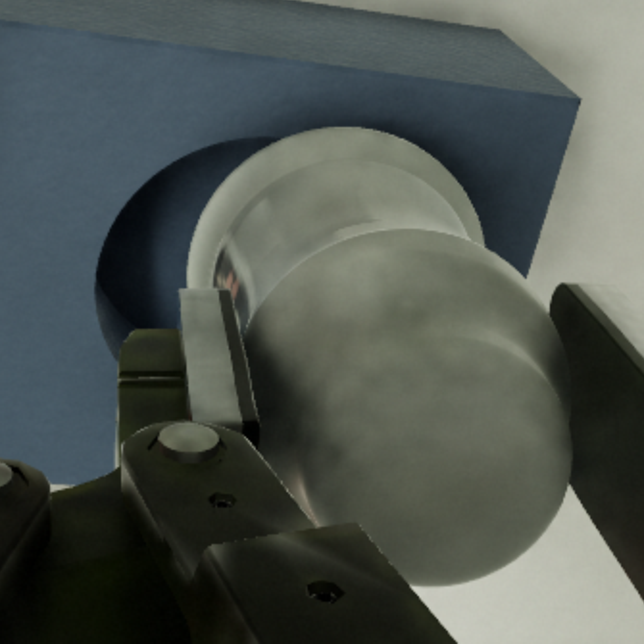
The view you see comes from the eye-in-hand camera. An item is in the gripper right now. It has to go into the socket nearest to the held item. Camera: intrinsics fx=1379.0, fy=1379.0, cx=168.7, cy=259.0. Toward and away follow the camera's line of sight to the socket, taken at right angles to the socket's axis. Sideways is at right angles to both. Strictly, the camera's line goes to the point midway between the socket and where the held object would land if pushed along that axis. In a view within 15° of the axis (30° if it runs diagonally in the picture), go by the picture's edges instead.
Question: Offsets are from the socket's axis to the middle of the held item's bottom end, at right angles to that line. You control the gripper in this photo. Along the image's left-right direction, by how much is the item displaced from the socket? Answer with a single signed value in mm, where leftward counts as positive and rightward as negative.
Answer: -12 mm
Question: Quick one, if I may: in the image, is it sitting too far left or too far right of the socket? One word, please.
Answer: right
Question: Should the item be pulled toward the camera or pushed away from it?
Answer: pushed
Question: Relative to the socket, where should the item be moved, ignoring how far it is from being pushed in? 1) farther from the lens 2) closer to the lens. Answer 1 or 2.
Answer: 1
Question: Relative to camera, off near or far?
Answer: Near
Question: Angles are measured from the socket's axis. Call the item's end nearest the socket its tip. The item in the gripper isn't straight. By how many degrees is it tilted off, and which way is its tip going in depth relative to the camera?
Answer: 9°, tip away from the camera
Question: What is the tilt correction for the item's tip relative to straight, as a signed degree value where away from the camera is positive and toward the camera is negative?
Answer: -9°
